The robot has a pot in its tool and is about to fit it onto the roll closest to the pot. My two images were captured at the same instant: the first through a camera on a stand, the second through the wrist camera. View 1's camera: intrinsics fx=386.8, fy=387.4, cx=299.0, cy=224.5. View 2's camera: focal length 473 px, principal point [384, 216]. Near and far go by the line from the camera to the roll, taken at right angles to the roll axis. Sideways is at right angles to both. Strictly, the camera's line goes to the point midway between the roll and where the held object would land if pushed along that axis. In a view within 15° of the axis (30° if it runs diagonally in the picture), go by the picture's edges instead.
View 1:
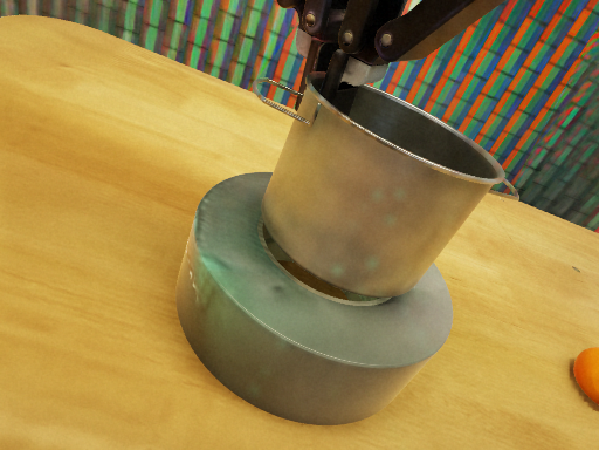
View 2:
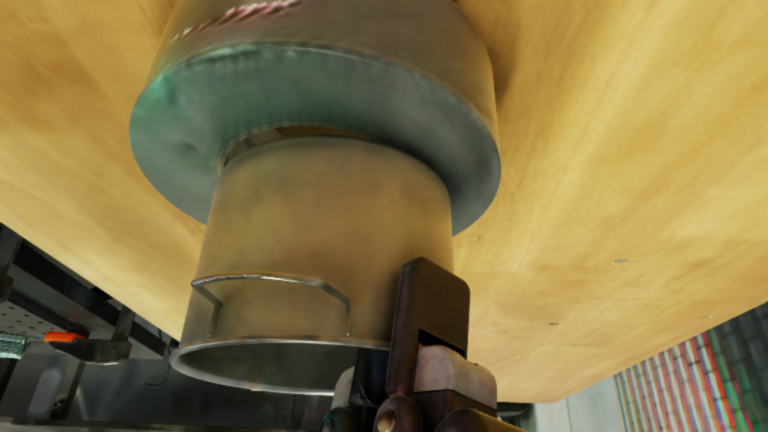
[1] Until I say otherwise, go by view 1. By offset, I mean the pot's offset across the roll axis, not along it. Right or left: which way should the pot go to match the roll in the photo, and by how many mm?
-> Left, 1.6 mm

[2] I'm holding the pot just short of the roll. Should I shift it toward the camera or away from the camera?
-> I should shift it toward the camera.

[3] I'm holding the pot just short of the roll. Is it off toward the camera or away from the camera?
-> It's off away from the camera.

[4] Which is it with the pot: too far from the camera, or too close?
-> Too far from the camera, 6.7 mm.

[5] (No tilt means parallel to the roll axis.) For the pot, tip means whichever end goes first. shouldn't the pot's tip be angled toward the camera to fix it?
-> no

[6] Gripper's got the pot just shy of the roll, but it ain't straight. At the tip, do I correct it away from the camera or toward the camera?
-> Away

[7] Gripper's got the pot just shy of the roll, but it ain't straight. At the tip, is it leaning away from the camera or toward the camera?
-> Toward
